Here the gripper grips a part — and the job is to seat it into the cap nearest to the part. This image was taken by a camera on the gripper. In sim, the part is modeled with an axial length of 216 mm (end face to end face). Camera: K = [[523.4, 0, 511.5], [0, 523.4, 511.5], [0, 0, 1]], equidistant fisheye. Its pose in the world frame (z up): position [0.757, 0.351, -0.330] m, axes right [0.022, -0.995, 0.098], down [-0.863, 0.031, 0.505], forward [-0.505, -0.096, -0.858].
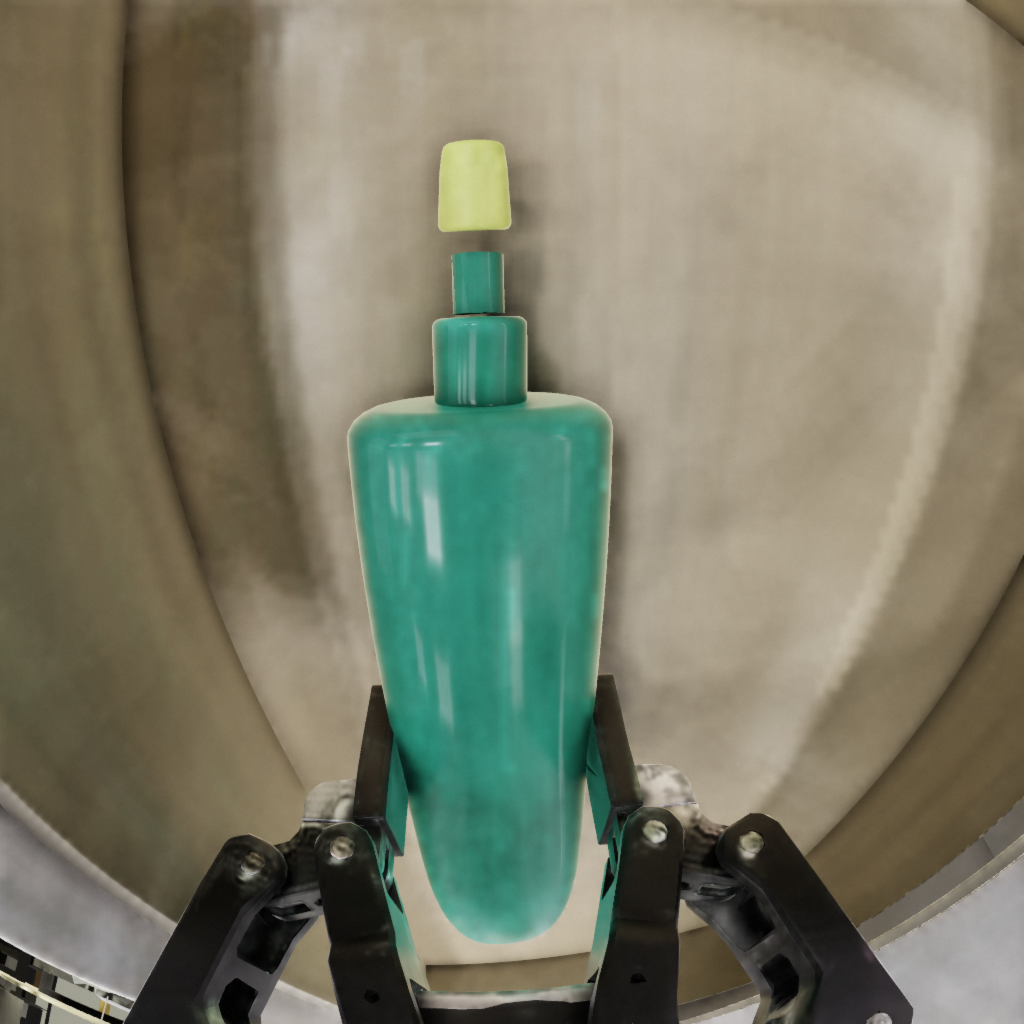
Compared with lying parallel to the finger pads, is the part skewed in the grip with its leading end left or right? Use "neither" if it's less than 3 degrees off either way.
neither
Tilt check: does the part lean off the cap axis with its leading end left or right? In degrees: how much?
0 degrees
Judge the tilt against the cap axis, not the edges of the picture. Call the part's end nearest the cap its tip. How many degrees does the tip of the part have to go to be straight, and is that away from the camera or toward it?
11°, toward the camera
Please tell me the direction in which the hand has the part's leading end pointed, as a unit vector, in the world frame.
[0.98, 0.02, -0.17]
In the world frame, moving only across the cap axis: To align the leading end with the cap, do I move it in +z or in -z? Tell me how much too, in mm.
Can't tell exactly from this view: somewhere between 9.0 mm -z and 13.0 mm +z. A closer look or another angle would help.
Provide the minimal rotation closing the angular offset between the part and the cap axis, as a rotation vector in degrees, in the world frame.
[0, -11, 1]
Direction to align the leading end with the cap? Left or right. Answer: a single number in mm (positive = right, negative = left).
-0.3
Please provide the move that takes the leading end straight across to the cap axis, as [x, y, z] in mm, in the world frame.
[0.0, 0.3, 1.8]
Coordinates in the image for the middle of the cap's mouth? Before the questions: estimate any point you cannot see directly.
(475, 230)
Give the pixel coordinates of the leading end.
(477, 254)
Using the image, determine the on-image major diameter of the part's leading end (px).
52 px
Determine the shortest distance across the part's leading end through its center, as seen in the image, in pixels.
7 px
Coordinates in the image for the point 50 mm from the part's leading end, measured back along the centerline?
(485, 533)
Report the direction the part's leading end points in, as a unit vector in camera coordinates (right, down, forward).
[-0.02, -0.94, -0.35]
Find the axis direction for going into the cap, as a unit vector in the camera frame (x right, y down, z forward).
[-0.01, -0.85, -0.52]
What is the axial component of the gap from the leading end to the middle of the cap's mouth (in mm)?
4.3 mm
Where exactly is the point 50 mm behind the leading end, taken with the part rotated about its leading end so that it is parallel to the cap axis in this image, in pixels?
(486, 511)
